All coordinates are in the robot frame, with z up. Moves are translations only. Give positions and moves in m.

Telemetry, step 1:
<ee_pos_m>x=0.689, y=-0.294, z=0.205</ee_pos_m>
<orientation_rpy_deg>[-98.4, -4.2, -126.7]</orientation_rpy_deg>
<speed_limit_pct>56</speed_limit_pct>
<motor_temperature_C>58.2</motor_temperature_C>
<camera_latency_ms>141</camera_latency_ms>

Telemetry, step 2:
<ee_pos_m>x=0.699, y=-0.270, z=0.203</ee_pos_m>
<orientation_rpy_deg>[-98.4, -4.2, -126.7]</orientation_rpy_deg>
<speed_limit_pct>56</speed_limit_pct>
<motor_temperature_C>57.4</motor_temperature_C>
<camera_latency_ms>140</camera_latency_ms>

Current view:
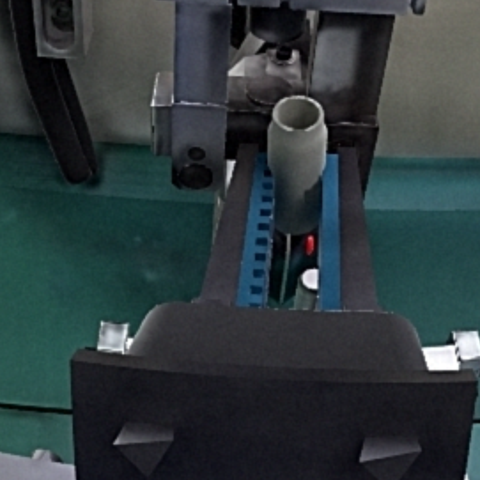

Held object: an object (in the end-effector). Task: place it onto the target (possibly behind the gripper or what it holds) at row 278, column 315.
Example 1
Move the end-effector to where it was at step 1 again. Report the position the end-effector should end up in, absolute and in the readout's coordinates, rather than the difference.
x=0.689, y=-0.294, z=0.205
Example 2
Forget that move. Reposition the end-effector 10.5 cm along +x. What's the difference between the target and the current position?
x=0.105, y=0.000, z=0.000
